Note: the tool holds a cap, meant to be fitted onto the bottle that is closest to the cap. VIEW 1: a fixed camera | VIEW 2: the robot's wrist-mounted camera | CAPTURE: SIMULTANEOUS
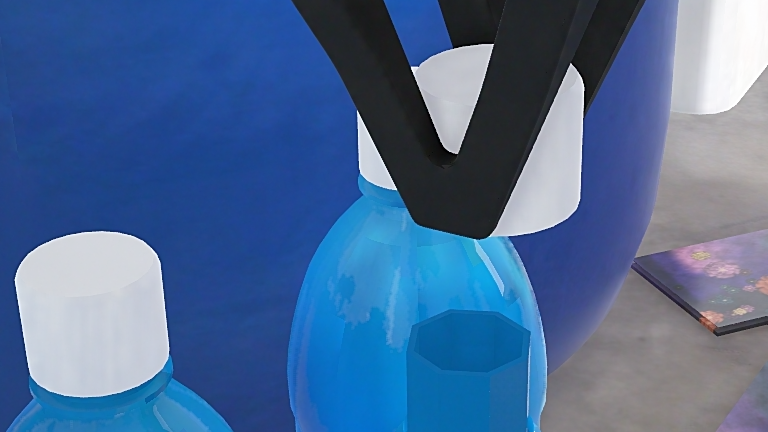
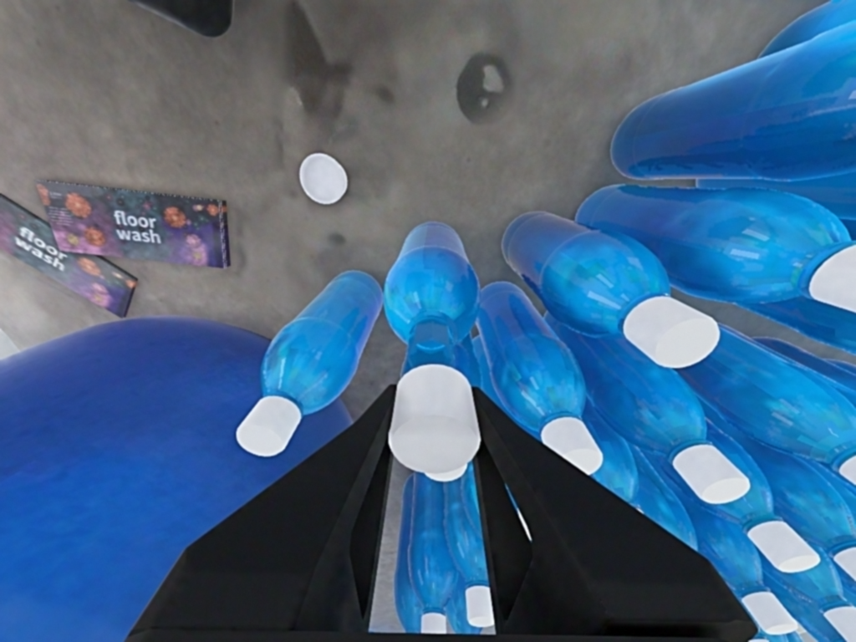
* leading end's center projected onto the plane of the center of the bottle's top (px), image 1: (492, 352)
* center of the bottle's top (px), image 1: (469, 341)
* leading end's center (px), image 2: (433, 395)
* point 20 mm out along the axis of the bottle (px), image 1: (469, 252)
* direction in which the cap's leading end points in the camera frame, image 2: [0.01, -0.46, 0.89]
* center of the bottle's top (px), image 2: (430, 358)
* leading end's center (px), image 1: (495, 195)
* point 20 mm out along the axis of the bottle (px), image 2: (429, 383)
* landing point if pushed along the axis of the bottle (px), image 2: (433, 349)
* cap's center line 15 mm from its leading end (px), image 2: (434, 424)
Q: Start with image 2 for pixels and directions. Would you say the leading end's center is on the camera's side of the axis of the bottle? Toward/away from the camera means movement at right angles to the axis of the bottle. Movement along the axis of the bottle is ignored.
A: yes
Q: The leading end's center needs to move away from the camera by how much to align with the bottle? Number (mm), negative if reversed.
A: 5.7
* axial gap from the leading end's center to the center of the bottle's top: 34.1 mm
